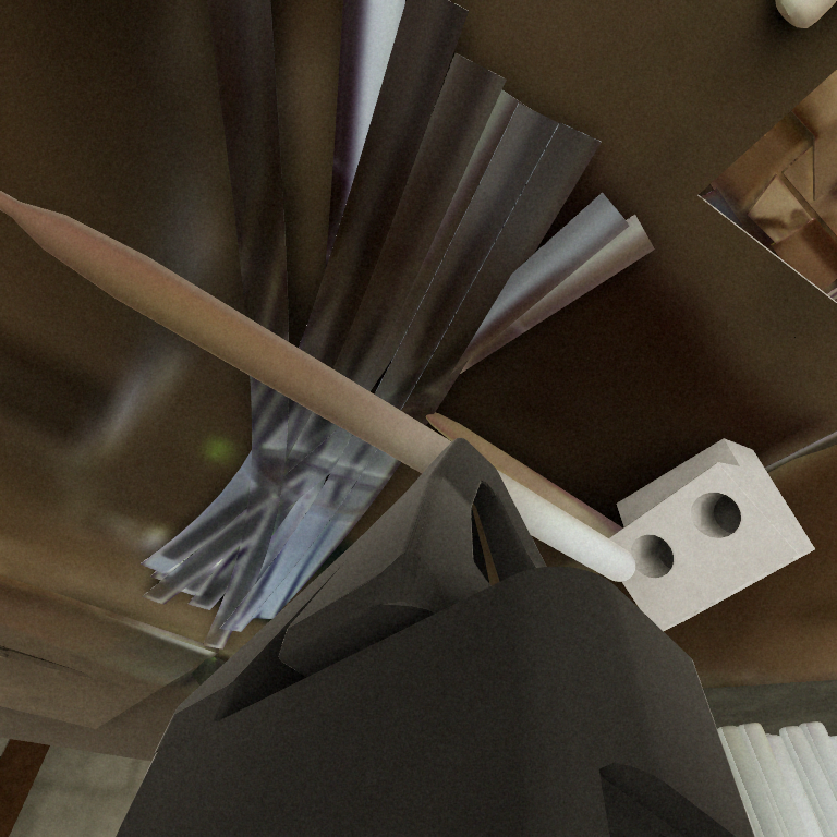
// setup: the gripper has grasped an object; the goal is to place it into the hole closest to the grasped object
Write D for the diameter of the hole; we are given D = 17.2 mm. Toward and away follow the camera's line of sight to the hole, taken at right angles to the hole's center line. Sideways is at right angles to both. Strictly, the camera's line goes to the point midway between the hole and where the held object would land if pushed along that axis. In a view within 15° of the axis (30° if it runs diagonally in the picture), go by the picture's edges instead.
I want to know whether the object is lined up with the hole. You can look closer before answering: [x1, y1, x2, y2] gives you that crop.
[570, 480, 760, 670]
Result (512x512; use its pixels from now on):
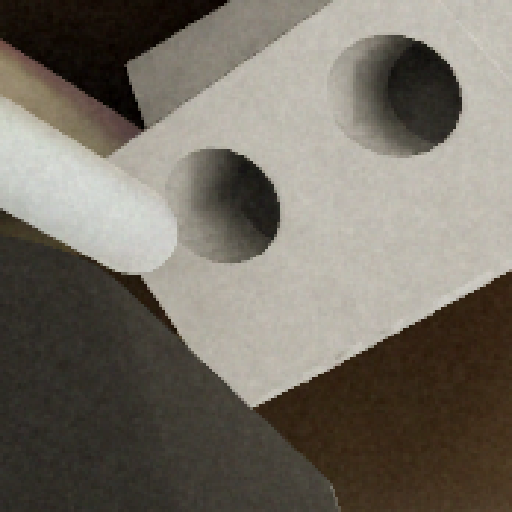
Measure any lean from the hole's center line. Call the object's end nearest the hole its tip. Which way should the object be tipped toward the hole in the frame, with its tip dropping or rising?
rising
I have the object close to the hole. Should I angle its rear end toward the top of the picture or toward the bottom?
Bottom
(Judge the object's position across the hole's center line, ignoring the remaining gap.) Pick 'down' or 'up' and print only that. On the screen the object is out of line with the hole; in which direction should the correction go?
up
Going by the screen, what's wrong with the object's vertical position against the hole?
It's low
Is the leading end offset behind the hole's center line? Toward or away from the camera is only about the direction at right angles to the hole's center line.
No
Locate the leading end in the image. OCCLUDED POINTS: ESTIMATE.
(139, 233)
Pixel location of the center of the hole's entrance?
(219, 205)
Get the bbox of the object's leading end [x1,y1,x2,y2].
[98, 192, 181, 276]
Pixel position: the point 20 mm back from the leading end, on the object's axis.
(67, 191)
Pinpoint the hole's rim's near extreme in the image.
(277, 194)
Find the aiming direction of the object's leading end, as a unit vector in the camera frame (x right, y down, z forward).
[0.68, 0.43, 0.59]
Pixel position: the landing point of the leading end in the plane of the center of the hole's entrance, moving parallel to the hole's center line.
(234, 214)
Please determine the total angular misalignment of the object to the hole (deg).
20
